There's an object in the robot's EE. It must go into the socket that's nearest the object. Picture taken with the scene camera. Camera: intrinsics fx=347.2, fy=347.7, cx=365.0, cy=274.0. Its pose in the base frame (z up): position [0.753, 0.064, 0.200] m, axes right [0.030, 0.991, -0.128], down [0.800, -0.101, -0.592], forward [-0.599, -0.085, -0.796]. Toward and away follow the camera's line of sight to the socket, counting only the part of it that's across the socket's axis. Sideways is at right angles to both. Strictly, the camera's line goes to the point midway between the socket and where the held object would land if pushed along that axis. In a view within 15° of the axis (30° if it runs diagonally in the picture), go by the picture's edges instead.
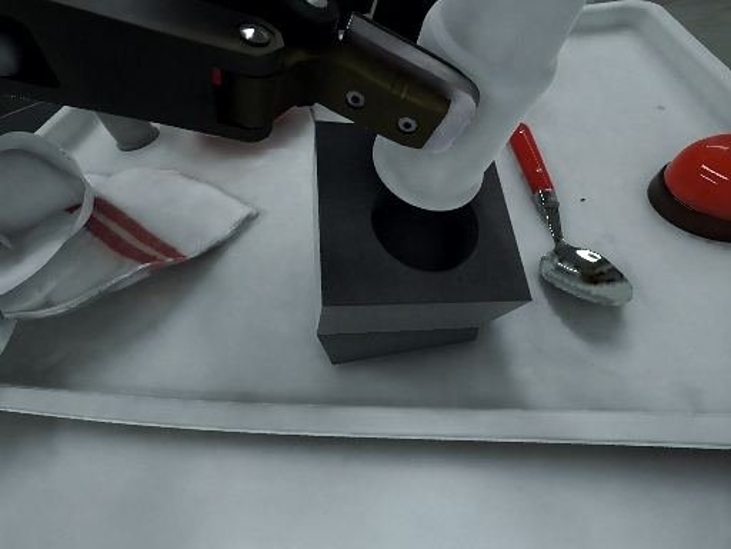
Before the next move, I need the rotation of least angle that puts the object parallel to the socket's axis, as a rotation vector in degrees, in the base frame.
[1, 0, -1]
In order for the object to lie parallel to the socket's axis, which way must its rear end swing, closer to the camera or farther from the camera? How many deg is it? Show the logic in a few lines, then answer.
If it were straight, the object would be seen about 45° from end-on
It's seen about 46° from end-on
Its rear end leans 46 - 45 = 1° farther from the camera, so its leading end points closer to the camera
Final answer: 1° closer
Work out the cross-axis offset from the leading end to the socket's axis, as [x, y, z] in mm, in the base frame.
[18.7, 0.7, -5.3]
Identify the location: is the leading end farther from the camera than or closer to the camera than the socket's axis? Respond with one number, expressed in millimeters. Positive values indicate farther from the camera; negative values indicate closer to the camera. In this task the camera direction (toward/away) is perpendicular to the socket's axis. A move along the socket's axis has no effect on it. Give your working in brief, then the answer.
Leading end at (428, 161), socket at (425, 219)
Gap along the axis ≈ 12.4 mm
Pushed straight in, it lands at (418, 181)
Its miss has a component of 30.5 px farther from the camera
Scale that way ≈ 1.89 px/mm
Offset = 30.5 / 1.89 = 16.1 mm
Final answer: 16.1
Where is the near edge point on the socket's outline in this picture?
(402, 263)
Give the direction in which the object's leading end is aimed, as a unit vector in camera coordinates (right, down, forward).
[-0.20, 0.38, 0.90]
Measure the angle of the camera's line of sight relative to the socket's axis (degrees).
37
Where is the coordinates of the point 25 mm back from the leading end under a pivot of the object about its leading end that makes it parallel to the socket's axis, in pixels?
(453, 112)
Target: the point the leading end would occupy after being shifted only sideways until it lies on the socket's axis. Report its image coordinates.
(436, 203)
